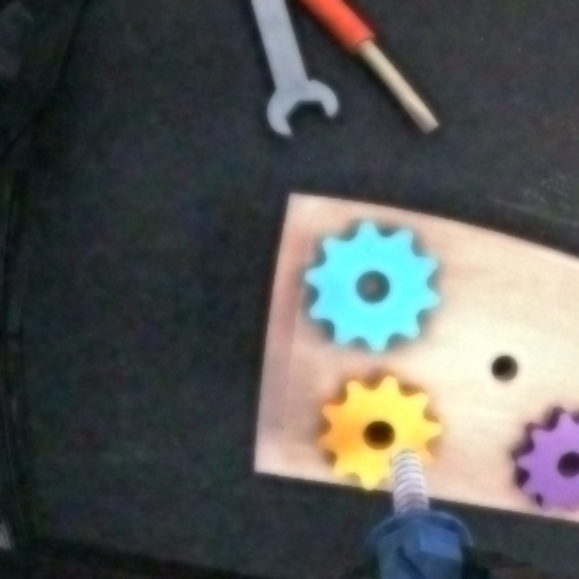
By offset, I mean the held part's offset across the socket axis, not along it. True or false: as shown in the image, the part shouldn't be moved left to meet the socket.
False
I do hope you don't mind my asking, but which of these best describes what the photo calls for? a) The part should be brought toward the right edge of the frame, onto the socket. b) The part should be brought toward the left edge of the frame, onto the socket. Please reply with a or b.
b
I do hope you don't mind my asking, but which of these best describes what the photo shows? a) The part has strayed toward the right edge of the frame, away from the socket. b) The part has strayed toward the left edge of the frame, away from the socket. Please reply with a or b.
a
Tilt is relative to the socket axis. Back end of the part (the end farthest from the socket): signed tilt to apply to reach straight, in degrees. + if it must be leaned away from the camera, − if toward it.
-14°
